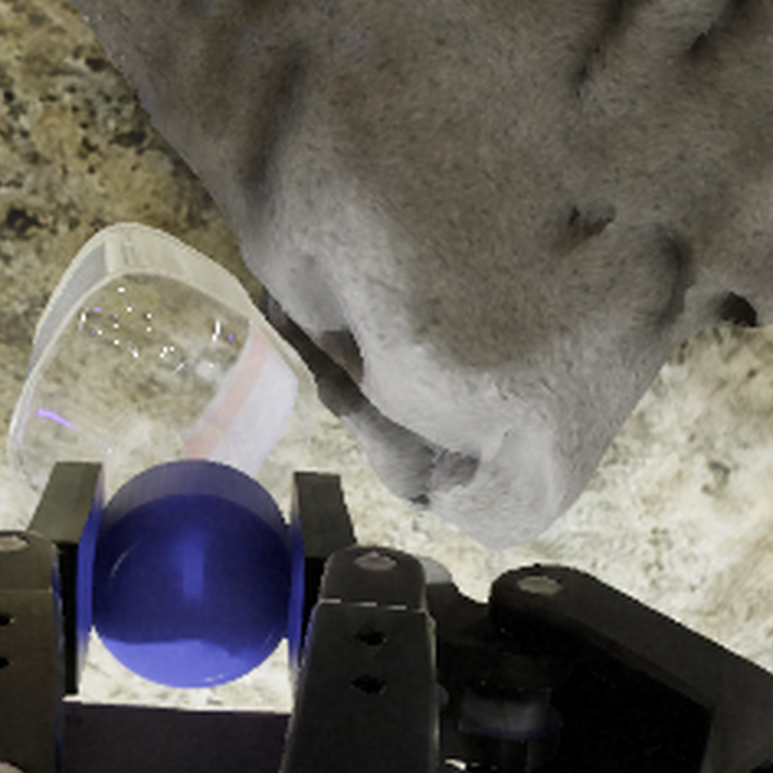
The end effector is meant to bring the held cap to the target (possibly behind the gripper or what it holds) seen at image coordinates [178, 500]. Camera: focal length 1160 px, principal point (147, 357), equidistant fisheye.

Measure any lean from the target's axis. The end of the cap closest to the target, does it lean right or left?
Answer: It leans right.
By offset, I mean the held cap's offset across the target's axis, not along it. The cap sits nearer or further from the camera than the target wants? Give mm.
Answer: Nearer, 1.6 mm.
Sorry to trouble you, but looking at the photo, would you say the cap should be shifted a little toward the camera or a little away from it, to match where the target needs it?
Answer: away
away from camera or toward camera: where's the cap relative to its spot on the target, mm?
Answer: toward camera, 1.6 mm
